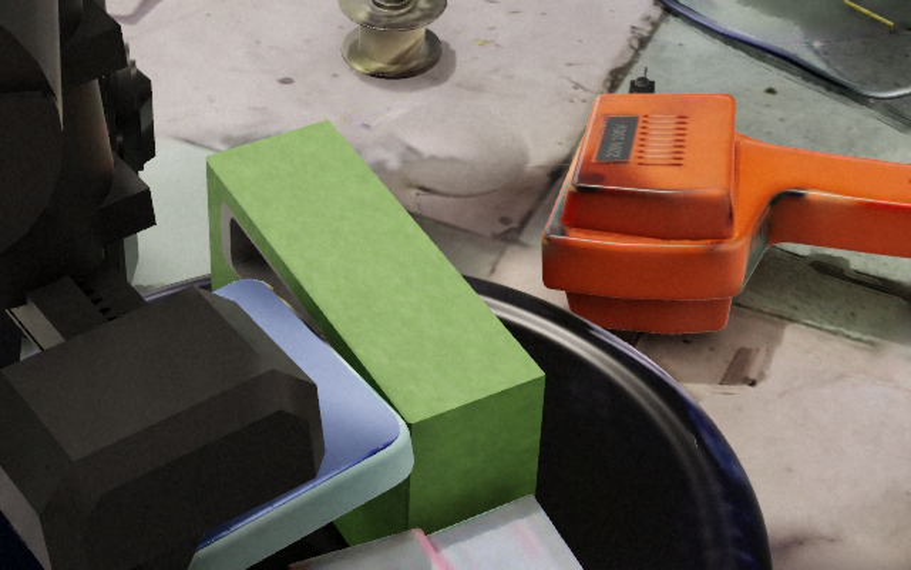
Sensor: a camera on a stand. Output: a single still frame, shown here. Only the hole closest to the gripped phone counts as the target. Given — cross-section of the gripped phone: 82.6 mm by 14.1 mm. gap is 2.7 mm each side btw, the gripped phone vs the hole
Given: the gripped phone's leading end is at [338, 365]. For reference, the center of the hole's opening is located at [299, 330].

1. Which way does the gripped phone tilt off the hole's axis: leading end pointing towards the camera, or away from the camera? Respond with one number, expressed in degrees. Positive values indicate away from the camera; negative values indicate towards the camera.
-2

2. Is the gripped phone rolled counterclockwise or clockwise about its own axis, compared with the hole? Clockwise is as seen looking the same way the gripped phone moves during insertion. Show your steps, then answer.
Across its leading end, its midline runs from [267, 292] to [416, 444]
Matched to the hole, that would run from [266, 285] to [417, 451]
So it's rolled about 4° counterclockwise
Answer: counterclockwise

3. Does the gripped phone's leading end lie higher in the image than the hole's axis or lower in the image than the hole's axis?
lower

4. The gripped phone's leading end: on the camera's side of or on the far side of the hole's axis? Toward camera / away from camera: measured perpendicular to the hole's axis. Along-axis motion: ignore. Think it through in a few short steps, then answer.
Leading end at [338, 365], hole at [299, 330]
Gap along the axis ≈ 3.7 mm
Pushed straight in, it lands at [351, 360]
Its miss has a component of 39.8 px towards the camera
Scale that way ≈ 1.26 px/mm
Offset = 39.8 / 1.26 = 31.6 mm
Answer: camera's side

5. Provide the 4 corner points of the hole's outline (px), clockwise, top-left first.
[229, 212], [375, 404], [374, 457], [231, 264]

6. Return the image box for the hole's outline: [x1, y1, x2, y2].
[229, 212, 375, 457]

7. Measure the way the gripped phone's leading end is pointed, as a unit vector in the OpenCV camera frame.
[0.83, -0.43, 0.36]

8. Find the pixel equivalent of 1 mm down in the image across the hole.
3.7

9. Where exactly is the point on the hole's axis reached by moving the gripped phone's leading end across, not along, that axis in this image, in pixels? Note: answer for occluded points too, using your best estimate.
[286, 334]

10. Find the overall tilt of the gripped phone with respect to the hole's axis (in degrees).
8°
